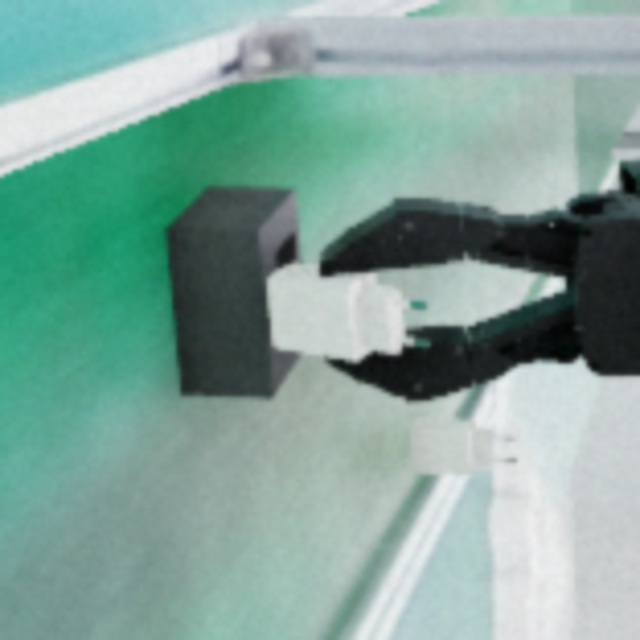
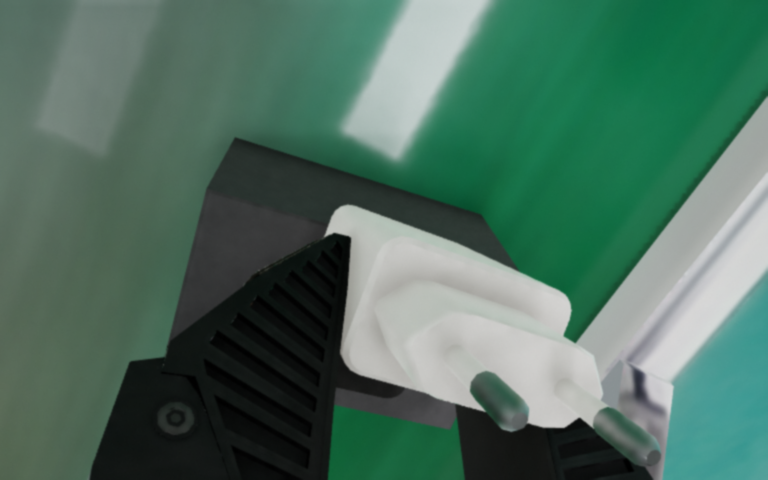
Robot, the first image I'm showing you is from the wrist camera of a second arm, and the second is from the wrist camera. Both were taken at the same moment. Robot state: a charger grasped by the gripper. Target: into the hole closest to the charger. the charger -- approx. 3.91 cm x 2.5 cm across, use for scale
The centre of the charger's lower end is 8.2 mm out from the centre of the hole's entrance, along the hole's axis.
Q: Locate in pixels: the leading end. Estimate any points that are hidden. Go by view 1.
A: (282, 305)

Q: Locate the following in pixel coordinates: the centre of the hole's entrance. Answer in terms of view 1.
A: (288, 279)

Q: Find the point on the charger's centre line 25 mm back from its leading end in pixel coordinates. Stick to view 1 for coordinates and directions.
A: (322, 310)

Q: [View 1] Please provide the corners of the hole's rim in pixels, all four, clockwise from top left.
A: (294, 228), (300, 305), (282, 332), (275, 252)

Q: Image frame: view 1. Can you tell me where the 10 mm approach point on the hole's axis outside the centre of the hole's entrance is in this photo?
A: (305, 280)

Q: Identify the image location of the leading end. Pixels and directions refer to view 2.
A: (389, 268)

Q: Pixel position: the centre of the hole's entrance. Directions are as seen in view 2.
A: (347, 346)

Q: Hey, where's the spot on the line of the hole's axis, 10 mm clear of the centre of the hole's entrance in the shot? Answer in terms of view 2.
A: (348, 367)

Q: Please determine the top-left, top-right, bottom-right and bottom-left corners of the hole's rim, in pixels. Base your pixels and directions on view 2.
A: (287, 283), (436, 321), (399, 401), (259, 370)

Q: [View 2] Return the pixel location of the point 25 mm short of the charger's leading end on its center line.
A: (417, 293)

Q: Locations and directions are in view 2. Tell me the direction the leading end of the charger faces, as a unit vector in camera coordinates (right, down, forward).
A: [-0.24, -0.16, 0.96]

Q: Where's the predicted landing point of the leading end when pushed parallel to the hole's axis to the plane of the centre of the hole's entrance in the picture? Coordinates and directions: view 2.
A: (386, 255)

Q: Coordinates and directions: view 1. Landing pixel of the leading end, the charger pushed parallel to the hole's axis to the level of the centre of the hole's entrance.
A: (268, 304)

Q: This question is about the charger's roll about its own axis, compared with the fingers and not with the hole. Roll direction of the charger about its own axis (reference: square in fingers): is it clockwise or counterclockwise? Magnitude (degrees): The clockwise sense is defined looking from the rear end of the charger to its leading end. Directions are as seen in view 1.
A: 1.9° counterclockwise

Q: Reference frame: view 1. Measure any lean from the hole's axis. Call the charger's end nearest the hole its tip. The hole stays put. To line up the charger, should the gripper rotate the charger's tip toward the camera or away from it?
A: Rotate the tip 16.4° toward the camera.

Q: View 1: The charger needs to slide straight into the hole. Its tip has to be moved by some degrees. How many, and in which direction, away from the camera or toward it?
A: 16.4 degrees, toward the camera.

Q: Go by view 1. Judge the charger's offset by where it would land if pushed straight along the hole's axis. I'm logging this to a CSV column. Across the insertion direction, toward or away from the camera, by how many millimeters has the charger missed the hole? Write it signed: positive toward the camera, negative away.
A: 28.9

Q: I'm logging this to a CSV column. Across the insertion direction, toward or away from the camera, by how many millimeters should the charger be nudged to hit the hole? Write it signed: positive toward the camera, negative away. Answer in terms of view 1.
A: -28.9

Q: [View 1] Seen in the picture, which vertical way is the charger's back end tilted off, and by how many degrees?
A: Down, 4.5°

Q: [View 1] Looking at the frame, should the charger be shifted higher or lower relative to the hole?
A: Higher

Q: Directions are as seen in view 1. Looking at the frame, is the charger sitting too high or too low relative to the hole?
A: Too low

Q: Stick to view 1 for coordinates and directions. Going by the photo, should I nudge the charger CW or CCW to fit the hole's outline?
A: Nudge it 3.8° CCW.

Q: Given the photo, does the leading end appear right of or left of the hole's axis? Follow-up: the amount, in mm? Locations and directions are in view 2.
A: 14.5 mm right

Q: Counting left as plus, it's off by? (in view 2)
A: -14.5 mm
